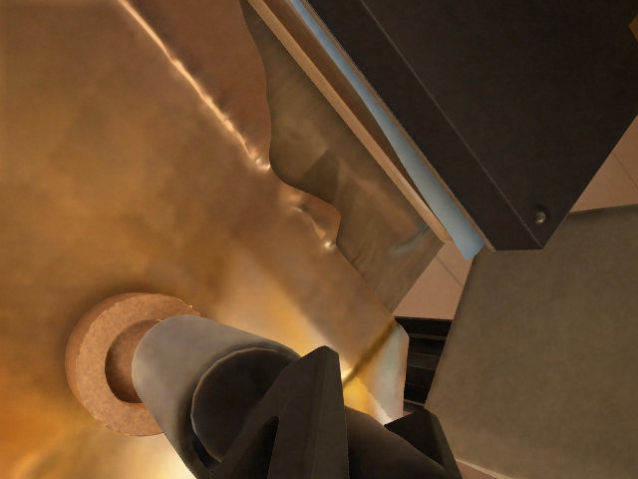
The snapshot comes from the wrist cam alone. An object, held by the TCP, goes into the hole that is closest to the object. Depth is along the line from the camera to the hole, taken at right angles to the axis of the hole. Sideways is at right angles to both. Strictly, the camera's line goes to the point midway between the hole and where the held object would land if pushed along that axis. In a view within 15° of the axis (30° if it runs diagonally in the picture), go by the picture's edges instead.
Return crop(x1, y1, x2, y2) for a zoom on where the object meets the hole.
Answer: crop(40, 159, 360, 479)
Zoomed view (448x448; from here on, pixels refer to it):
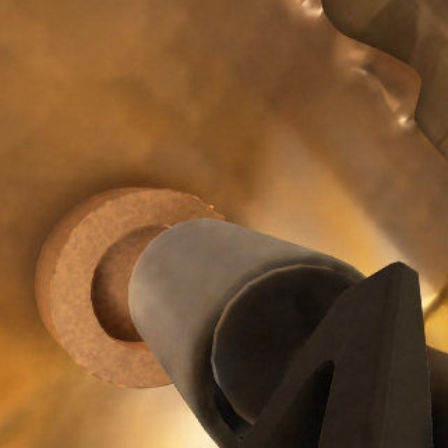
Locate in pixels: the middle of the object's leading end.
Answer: (200, 289)
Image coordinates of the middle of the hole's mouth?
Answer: (155, 287)
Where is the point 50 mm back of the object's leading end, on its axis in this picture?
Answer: (244, 324)
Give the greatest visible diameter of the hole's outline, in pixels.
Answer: 131 px
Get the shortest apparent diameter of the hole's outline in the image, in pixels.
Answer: 120 px
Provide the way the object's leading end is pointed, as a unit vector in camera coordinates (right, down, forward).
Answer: [-0.41, 0.02, 0.91]
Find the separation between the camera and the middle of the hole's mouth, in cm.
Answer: 31.0 cm
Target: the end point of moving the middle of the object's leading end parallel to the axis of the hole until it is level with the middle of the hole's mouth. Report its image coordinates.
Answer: (157, 273)
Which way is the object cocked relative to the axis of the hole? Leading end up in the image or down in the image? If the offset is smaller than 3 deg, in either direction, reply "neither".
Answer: Up
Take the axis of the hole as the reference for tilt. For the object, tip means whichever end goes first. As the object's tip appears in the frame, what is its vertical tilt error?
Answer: Tip tilted up
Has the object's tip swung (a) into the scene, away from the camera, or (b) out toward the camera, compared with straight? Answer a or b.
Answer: a
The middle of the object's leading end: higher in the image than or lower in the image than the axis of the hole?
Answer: Higher
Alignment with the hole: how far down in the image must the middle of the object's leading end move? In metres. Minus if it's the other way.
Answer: +0.0046
